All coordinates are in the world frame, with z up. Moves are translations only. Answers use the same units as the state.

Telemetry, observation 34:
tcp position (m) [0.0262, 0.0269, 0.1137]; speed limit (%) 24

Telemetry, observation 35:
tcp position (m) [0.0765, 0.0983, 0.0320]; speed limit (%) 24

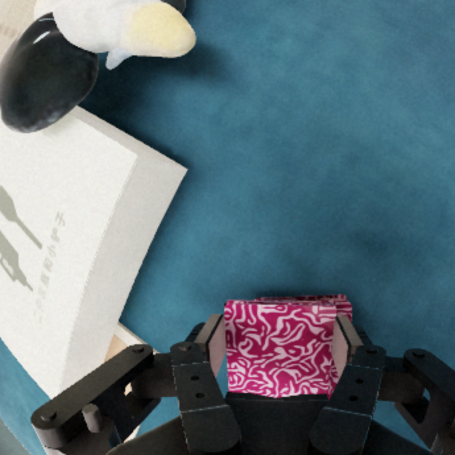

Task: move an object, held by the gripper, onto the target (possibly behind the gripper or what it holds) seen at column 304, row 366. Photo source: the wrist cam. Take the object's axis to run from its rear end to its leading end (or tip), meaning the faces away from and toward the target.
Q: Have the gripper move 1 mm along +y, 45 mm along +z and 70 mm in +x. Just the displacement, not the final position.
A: [0.0700, 0.0010, 0.0450]
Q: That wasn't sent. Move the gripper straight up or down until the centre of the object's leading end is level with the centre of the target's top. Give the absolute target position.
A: [0.0765, 0.0983, 0.0134]
